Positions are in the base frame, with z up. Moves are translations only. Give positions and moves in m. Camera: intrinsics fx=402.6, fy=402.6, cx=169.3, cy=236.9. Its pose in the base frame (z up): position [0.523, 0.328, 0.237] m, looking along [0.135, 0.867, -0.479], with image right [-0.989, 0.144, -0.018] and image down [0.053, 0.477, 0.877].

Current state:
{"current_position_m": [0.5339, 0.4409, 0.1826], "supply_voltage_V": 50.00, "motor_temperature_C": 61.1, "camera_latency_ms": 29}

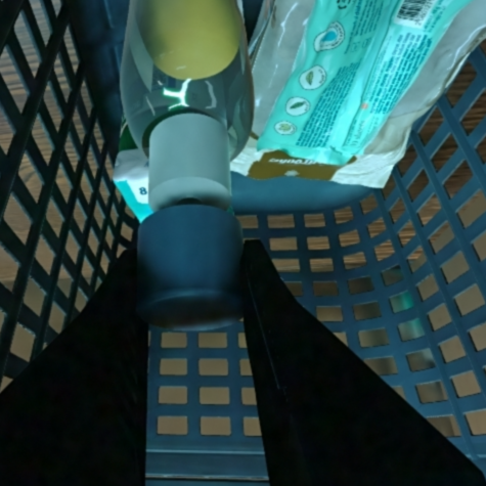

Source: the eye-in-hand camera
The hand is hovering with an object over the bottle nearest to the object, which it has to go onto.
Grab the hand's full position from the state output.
[0.5339, 0.4409, 0.1826]

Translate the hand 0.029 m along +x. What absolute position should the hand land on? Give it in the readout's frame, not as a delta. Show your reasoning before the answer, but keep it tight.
Now at [0.5339, 0.4409, 0.1826]
Move by [0.0290, 0.0000, 0.0000]
x: 0.5339 + 0.0290 = 0.5629
y: 0.4409 + 0.0000 = 0.4409
z: 0.1826 + 0.0000 = 0.1826
So: [0.5629, 0.4409, 0.1826]

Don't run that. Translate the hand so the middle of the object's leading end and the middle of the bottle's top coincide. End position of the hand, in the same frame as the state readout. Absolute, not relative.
[0.5336, 0.4377, 0.1740]
